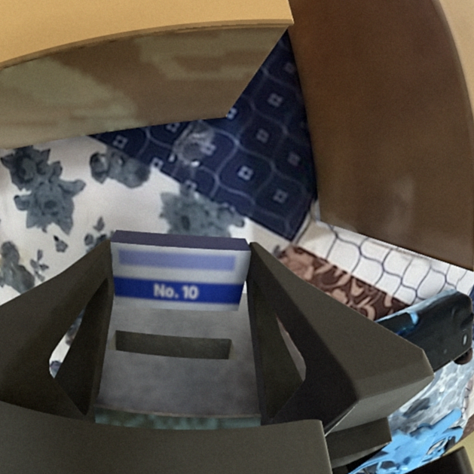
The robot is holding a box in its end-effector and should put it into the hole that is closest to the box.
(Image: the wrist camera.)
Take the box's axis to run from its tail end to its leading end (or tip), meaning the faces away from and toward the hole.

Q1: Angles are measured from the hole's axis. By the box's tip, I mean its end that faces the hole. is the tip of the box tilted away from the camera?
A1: yes
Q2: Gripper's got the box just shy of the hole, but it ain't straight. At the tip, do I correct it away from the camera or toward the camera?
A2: Toward
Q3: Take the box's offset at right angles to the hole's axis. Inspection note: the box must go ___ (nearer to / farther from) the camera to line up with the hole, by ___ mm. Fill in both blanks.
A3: Farther from, 2.7 mm
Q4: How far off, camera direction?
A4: 2.7 mm too close to the camera.
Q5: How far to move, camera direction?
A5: 2.7 mm away from the camera.
